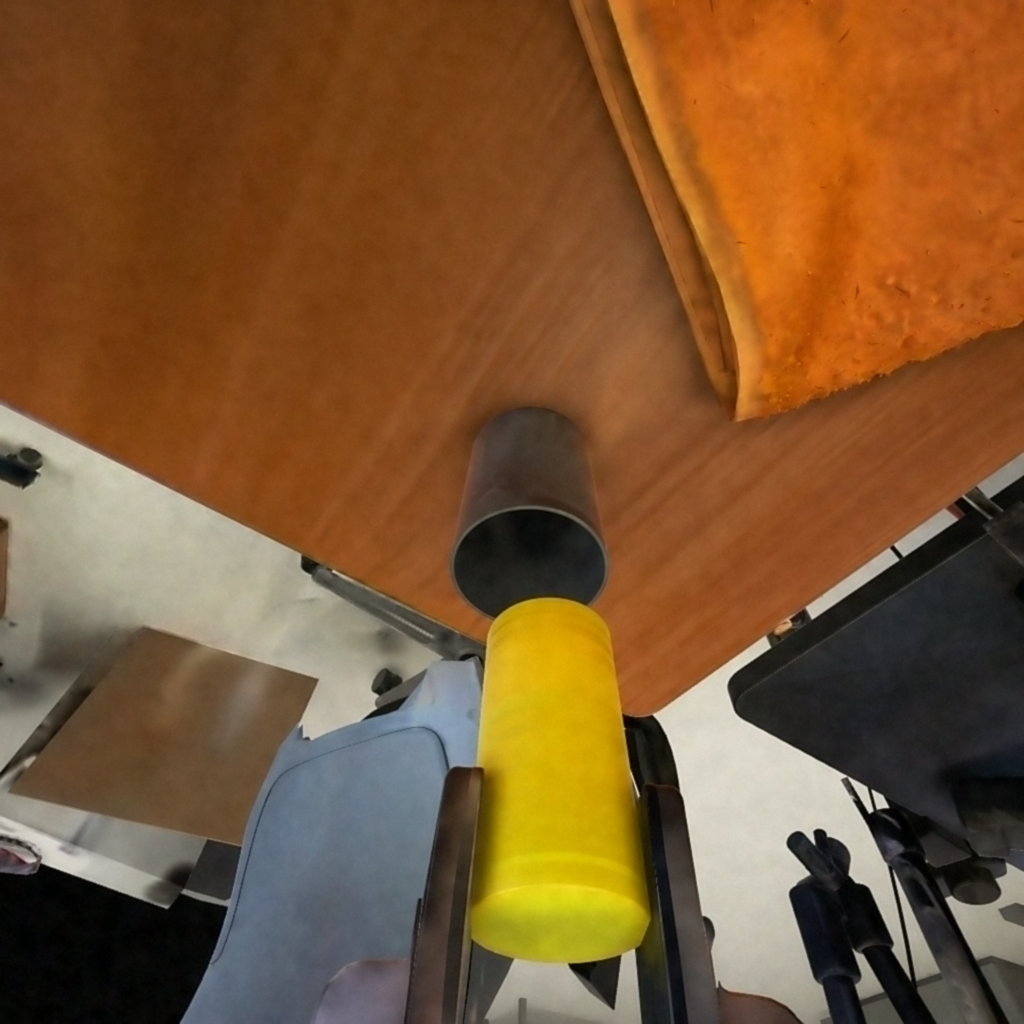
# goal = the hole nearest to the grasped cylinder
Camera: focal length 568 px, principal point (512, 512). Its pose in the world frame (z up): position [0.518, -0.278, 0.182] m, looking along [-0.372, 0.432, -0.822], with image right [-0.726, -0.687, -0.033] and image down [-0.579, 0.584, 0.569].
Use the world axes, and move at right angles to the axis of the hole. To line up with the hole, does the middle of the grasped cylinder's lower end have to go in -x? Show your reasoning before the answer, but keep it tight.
Move right ≈ -4.8 mm, along [-0.70, -0.71, 0.00]
Move away from the camera ≈ -1.7 mm, along [-0.71, 0.70, 0.00]
x: -4.8 × -0.7 + -1.7 × -0.71 = 4.6 mm
Final answer: no
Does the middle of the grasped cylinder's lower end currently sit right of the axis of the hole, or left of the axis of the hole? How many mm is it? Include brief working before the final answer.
Leading end at (548, 641), hole at (529, 571)
Gap along the axis ≈ 24.0 mm
Pushed straight in, it lands at (546, 576)
Its miss has a component of 17.5 px right
Scale that way ≈ 3.63 px/mm
Offset = 17.5 / 3.63 = 4.8 mm
Final answer: right, 4.8 mm
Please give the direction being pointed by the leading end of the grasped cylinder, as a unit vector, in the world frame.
[0.00, 0.00, -1.00]
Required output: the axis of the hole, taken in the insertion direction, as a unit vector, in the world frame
[0.00, 0.00, -1.00]
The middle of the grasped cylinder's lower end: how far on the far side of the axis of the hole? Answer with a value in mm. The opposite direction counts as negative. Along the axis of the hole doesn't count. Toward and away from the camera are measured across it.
1.7
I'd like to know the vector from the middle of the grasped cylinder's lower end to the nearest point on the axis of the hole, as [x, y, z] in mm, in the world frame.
[4.6, 2.2, 0.0]
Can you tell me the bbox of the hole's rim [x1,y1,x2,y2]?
[454, 509, 605, 624]
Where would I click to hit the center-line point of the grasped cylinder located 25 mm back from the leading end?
(551, 733)
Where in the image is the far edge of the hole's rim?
(530, 625)
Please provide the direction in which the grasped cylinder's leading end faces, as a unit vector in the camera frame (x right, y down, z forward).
[0.03, -0.57, 0.82]
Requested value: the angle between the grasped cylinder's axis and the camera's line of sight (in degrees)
47°
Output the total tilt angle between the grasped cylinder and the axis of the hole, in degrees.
0°
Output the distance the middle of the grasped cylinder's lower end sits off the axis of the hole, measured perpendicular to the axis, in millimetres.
5.1 mm
